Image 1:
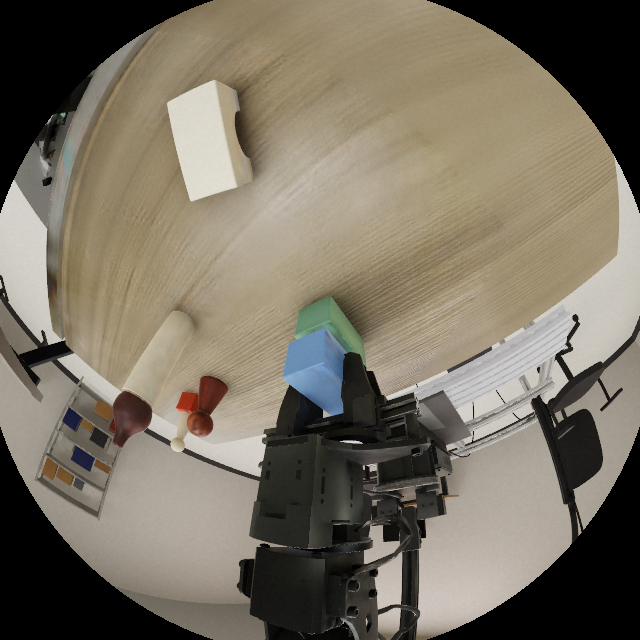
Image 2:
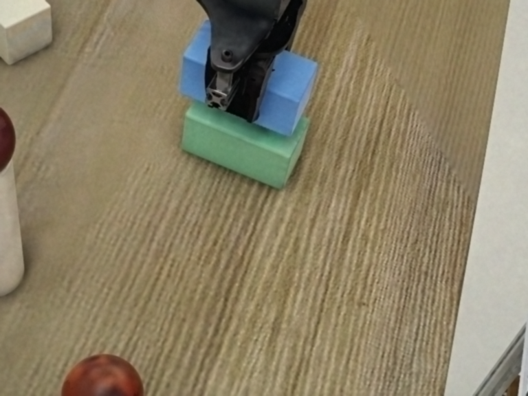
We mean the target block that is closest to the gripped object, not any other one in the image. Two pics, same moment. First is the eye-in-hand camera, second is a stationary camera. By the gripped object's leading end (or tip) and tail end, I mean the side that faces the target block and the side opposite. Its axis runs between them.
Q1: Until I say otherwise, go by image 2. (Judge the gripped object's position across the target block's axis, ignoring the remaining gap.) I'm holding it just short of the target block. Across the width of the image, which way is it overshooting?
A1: To the left.
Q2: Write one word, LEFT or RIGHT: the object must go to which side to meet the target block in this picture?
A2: RIGHT
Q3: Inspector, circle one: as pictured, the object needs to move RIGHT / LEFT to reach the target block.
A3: Right
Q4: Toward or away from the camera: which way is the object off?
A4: Away from the camera
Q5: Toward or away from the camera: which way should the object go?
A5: Toward the camera
